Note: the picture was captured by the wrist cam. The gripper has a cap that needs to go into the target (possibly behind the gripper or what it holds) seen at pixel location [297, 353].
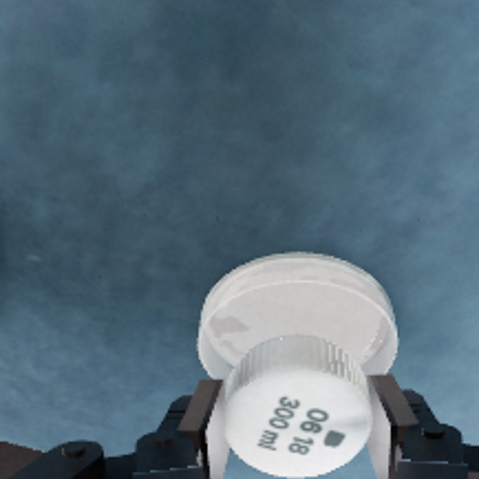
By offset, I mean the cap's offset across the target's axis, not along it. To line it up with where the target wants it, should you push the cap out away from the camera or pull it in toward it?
Pull in
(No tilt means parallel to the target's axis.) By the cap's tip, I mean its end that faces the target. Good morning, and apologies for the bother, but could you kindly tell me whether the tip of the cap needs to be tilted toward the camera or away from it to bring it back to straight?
Toward
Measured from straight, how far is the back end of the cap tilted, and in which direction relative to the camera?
17°, toward the camera
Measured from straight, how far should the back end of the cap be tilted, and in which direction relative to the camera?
17°, away from the camera
